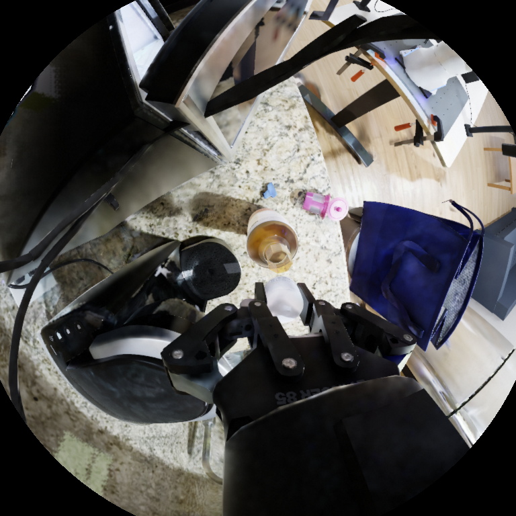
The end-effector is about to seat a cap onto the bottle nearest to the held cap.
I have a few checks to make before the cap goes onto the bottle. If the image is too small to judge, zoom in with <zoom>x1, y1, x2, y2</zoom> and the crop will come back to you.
<zoom>240, 240, 340, 340</zoom>
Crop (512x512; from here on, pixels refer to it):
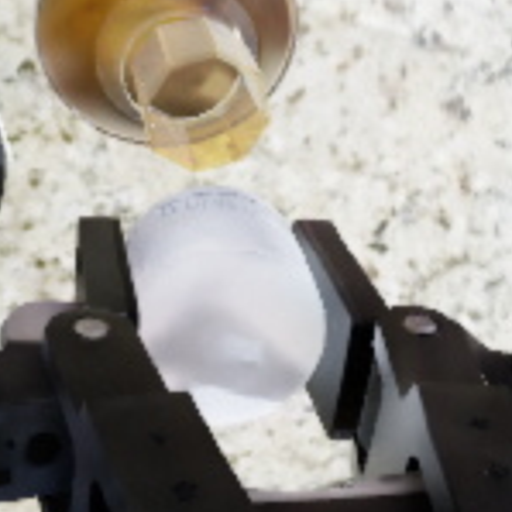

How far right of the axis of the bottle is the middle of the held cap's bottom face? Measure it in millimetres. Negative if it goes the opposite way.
-7.7

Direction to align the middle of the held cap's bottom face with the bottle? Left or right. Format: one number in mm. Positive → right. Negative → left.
7.7

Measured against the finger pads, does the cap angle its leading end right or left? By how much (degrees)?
4° right

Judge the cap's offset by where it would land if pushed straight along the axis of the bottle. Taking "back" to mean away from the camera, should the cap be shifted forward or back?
forward

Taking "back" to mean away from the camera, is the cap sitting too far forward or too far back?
too far back

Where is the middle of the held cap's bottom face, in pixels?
(209, 271)

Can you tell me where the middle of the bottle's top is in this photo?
(206, 113)

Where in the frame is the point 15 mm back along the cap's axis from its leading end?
(217, 313)

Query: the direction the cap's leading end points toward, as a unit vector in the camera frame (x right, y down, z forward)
[0.02, -0.26, 0.96]

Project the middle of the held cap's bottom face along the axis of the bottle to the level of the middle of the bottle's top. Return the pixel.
(185, 180)

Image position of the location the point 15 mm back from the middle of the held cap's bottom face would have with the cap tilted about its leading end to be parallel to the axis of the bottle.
(222, 321)
